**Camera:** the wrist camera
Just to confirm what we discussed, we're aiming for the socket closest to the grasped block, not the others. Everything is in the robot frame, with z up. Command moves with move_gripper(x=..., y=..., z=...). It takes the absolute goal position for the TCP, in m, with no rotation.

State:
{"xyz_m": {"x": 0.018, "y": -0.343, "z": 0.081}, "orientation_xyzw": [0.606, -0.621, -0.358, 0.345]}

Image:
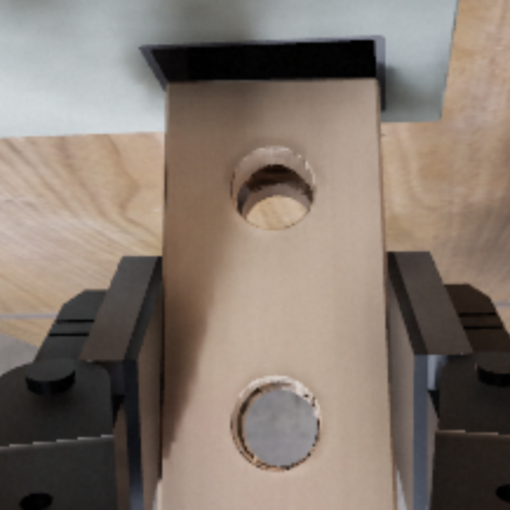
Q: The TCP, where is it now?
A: {"x": 0.018, "y": -0.343, "z": 0.081}
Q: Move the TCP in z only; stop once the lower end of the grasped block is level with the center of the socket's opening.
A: move_gripper(x=0.018, y=-0.343, z=0.079)
